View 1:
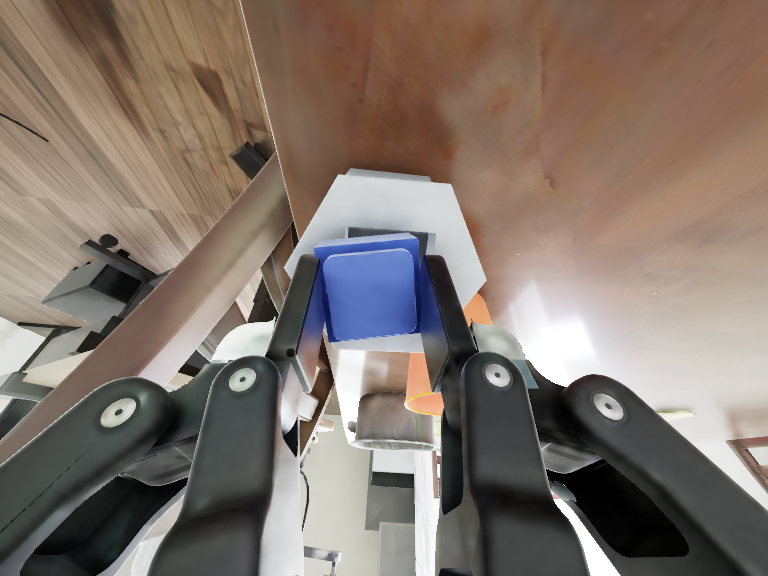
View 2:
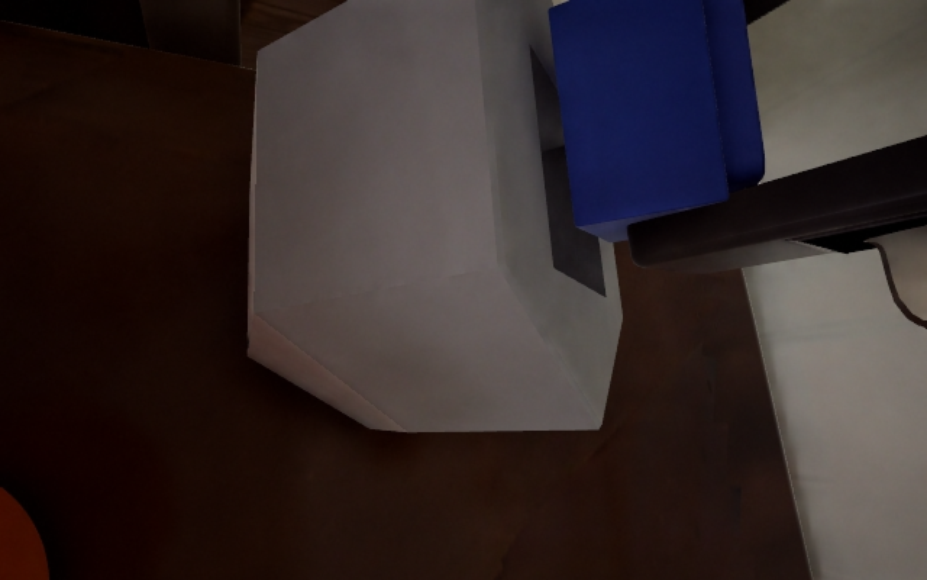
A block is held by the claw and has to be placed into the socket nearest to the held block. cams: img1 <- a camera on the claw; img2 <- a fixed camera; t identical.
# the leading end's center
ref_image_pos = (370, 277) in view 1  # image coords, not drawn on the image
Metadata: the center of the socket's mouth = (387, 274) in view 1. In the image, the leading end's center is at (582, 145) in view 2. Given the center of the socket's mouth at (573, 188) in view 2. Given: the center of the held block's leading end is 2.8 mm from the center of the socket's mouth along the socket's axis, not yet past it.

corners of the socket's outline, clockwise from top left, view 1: (345, 226), (436, 233), (425, 316), (342, 312)
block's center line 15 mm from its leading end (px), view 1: (371, 289)
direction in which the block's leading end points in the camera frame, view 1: [-0.07, -0.28, 0.96]
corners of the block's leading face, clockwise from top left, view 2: (546, 7), (588, 89), (608, 243), (574, 227)
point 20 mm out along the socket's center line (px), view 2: (701, 156)
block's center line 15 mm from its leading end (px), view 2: (678, 121)
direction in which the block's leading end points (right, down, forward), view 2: [-0.90, 0.12, 0.43]
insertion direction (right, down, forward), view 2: [-0.88, 0.15, 0.45]
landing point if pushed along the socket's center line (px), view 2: (567, 150)
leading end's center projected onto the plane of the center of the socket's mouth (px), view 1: (370, 276)
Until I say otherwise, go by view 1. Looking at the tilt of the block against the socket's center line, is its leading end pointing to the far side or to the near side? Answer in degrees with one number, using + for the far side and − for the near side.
2
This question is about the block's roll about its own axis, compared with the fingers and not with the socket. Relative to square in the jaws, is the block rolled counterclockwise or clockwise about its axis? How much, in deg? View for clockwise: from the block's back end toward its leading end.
7° counterclockwise
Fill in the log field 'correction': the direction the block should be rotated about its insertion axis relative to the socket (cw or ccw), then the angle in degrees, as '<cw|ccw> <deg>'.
cw 9
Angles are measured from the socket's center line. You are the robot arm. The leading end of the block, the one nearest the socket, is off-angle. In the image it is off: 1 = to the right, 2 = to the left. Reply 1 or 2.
2
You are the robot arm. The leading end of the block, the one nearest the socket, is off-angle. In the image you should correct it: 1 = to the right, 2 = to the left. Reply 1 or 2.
1
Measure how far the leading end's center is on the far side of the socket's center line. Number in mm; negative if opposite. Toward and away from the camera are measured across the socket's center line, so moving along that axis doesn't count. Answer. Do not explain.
0.1
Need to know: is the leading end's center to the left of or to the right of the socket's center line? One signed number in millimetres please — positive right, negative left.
-6.9
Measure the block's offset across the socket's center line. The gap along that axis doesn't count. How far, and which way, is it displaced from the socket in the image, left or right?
6.9 mm left
